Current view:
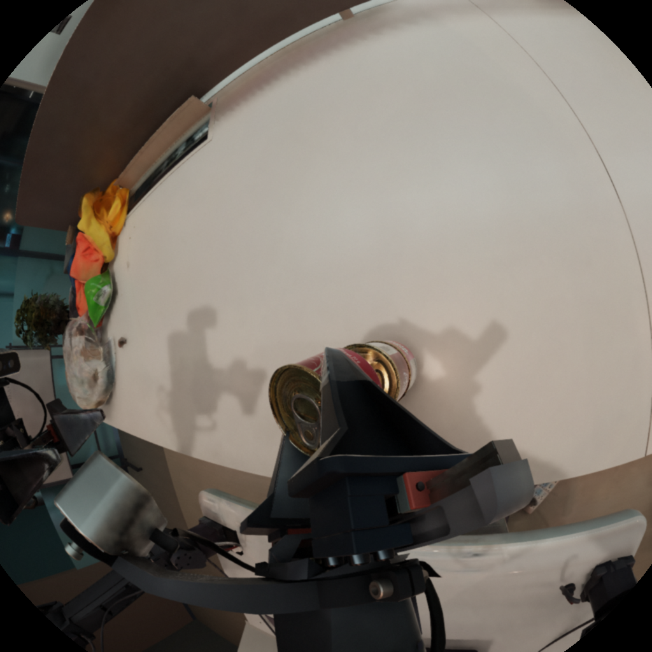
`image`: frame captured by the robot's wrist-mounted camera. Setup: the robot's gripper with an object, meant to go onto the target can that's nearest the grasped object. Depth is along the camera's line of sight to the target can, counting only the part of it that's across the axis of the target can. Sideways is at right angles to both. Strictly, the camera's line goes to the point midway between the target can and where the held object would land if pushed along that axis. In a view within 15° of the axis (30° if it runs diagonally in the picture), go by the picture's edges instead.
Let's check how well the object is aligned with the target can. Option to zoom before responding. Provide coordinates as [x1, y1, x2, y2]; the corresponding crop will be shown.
[230, 300, 400, 470]
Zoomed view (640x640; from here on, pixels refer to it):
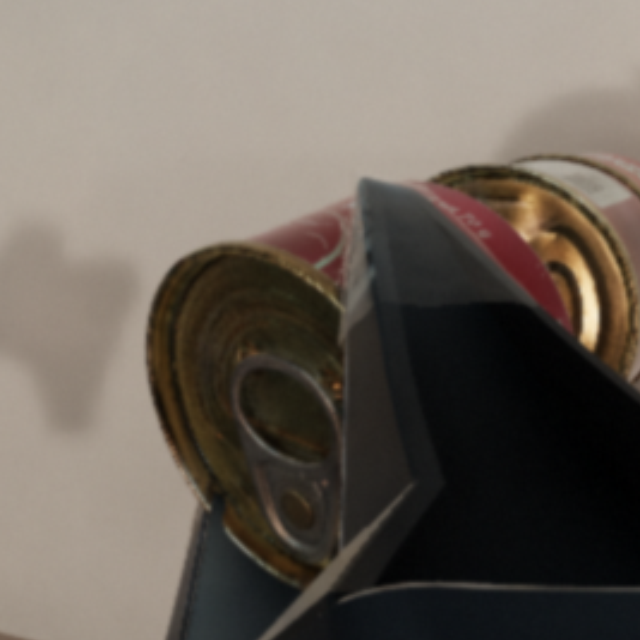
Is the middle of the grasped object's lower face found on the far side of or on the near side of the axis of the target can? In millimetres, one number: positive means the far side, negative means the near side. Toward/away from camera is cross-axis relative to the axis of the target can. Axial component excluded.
0
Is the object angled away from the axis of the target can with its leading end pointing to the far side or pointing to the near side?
Near side
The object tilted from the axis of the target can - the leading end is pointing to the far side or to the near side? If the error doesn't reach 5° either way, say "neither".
Near side
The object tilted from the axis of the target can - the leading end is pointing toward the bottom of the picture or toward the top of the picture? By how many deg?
4° up
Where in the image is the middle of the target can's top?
(490, 315)
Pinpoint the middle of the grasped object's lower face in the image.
(444, 335)
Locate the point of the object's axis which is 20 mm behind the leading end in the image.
(364, 384)
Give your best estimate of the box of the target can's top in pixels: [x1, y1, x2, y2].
[356, 163, 637, 461]
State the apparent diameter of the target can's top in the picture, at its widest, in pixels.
302
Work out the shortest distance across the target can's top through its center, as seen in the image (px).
277
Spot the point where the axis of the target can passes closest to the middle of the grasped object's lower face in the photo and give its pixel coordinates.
(446, 338)
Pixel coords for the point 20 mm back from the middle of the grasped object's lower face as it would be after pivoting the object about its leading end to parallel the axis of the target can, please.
(388, 362)
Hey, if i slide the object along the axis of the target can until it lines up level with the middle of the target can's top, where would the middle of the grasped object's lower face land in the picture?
(488, 313)
